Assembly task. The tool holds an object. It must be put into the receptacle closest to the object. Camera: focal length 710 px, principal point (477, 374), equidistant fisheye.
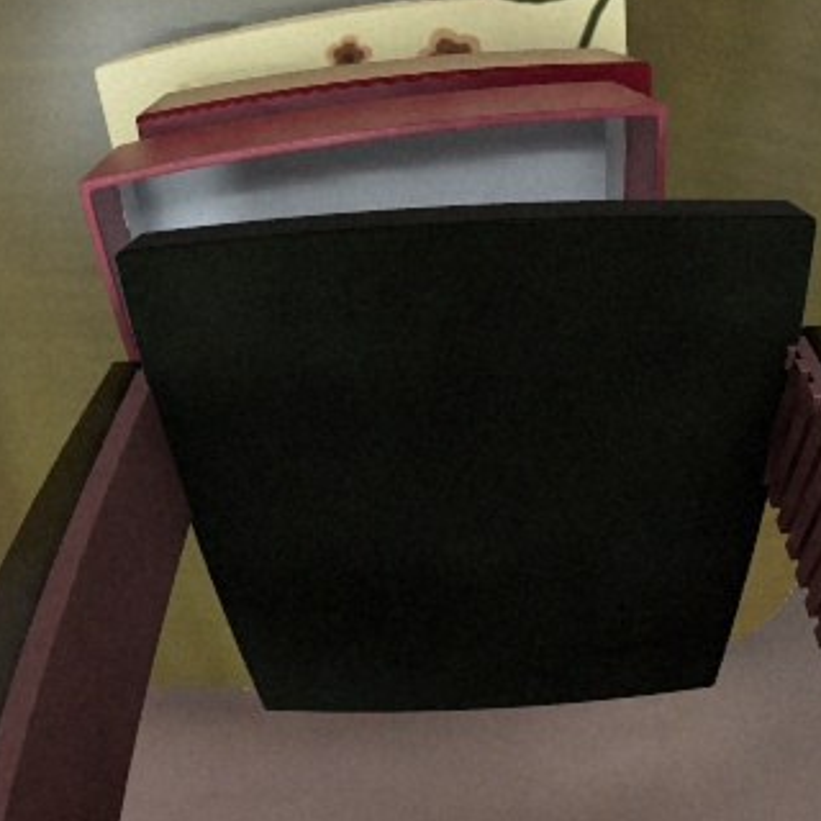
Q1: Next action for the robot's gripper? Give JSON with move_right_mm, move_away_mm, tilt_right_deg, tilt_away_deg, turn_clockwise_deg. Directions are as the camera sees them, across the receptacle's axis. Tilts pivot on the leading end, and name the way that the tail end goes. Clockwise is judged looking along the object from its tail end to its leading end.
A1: {"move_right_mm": -6.1, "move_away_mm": -4.4, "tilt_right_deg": 9, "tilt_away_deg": 5, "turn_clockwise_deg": -1}
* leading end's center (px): (478, 495)
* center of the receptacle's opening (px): (408, 400)
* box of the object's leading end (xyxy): [138, 198, 790, 676]
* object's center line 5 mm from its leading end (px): (480, 518)
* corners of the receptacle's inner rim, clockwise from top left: (86, 188), (660, 113), (628, 536), (233, 607)
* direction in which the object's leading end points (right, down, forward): [-0.03, -0.48, 0.88]
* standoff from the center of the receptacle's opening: 20.2 mm
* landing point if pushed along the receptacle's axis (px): (452, 411)
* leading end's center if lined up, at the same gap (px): (428, 483)
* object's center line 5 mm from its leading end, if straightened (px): (486, 519)
